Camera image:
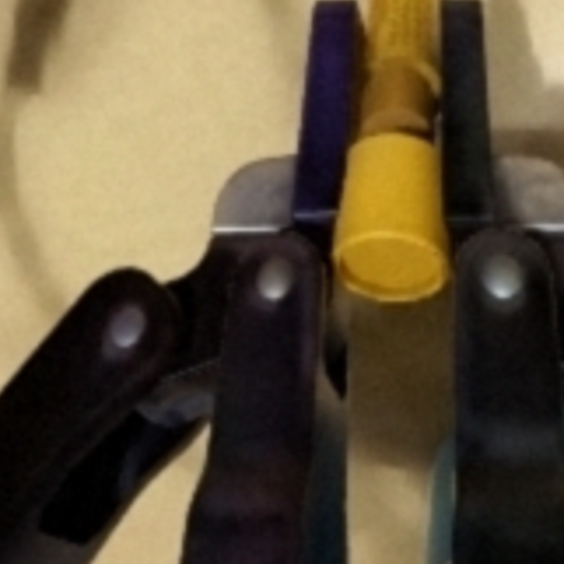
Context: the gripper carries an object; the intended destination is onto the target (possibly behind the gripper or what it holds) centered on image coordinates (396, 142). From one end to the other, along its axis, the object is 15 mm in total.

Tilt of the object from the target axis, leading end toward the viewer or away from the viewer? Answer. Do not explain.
Toward
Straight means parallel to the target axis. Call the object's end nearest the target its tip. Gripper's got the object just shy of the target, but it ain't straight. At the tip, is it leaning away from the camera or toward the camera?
Toward
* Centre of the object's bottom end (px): (395, 166)
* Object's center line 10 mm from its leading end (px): (392, 231)
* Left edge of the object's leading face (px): (343, 162)
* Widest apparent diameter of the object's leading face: 105 px
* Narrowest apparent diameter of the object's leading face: 67 px
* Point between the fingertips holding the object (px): (402, 32)
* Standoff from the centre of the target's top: 3 mm
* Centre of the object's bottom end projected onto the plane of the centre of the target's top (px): (396, 152)
